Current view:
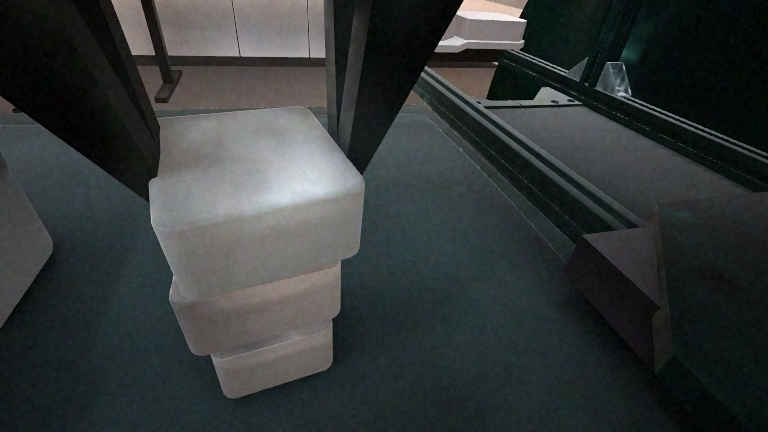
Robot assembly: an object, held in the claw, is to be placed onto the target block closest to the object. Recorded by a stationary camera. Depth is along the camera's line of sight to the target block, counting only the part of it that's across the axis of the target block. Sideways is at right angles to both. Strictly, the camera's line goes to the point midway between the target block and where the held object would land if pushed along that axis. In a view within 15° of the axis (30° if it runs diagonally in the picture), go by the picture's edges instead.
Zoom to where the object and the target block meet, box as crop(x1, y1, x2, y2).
crop(80, 50, 440, 410)
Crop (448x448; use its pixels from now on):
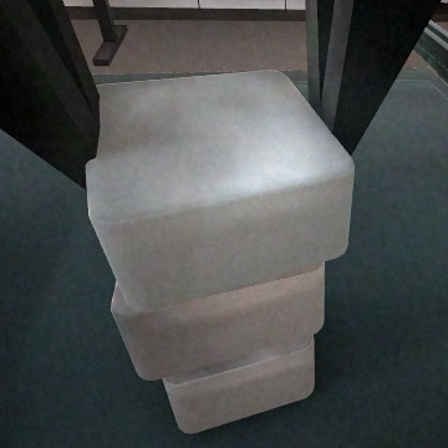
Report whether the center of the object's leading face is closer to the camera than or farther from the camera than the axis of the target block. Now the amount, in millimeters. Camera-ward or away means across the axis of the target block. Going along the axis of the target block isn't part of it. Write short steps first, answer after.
Bottom at [225, 213], target block at [219, 228]
Gap along the axis ≈ 7.9 mm
Pushed straight on, it lands at [230, 242]
Its miss has a component of 15.0 px closer to the camera
Scale that way ≈ 2.81 px/mm
Offset = 15.0 / 2.81 = 5.3 mm
So: Closer, 5.3 mm
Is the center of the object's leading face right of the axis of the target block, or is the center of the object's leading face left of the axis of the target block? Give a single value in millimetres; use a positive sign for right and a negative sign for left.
+1.7
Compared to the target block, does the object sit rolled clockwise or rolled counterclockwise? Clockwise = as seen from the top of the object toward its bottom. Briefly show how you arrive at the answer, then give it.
Across its bottom, its midline runs from [118, 238] to [315, 192]
Matched to the target block, that would run from [118, 231] to [318, 198]
So it's rolled about 6° counterclockwise
So: Counterclockwise
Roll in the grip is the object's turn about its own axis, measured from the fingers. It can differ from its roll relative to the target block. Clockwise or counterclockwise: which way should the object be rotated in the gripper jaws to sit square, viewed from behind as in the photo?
Clockwise
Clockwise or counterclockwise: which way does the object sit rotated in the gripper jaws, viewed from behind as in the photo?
Counterclockwise
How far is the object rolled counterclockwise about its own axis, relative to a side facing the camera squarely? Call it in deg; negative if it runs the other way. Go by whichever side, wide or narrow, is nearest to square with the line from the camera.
+7
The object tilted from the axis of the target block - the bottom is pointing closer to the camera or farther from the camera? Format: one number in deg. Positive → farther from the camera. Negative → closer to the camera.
+6
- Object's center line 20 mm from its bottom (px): [212, 131]
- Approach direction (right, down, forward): [-0.08, 0.81, 0.58]
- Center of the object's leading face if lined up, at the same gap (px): [215, 200]
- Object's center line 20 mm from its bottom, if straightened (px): [212, 126]
